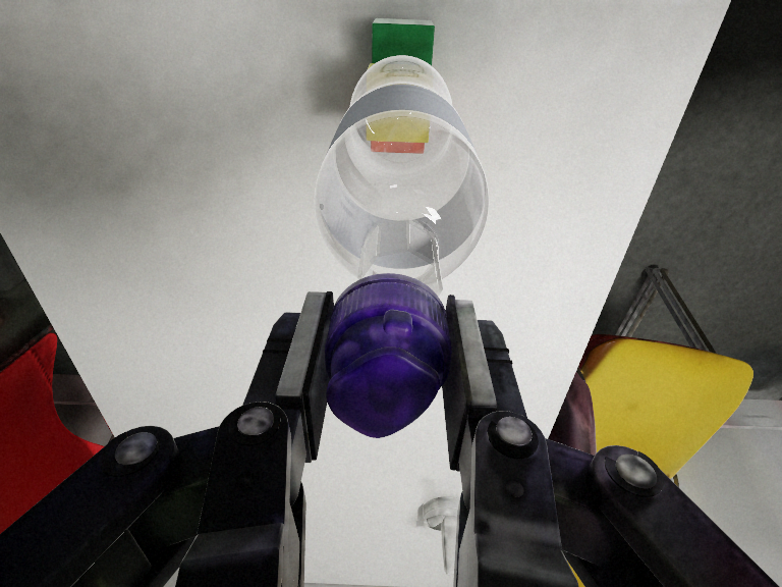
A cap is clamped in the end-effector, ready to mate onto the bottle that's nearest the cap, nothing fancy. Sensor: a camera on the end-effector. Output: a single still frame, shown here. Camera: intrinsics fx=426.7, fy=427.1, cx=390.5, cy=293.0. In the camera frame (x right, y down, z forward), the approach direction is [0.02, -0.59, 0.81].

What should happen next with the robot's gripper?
Swing the cap's rear end 8° away from the camera, pivoting on its leading end. Shift the cap 3 mm right. Then push it straight on.
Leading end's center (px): x=388, y=326
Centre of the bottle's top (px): x=400, y=284
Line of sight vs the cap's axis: 33°
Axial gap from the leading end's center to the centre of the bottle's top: 19 mm
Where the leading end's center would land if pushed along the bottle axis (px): x=390, y=285
